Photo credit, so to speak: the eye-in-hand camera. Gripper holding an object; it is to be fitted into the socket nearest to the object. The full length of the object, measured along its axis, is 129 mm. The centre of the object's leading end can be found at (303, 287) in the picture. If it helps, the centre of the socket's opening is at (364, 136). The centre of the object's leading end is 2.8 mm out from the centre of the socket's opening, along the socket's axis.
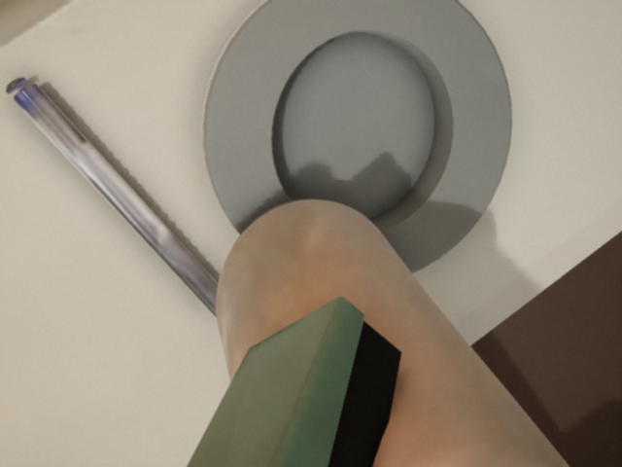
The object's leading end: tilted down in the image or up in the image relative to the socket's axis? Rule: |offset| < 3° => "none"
none
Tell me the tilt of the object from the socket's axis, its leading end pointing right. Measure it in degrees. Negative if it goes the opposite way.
0
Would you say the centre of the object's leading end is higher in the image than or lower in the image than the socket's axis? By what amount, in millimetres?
lower, 43 mm
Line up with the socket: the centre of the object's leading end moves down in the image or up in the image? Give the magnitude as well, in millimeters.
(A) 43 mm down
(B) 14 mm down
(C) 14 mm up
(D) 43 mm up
D
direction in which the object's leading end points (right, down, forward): [-0.18, -0.26, 0.95]
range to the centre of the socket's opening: 19.1 cm
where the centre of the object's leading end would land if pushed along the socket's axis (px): (302, 284)
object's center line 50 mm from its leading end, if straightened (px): (342, 363)
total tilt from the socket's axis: 0°
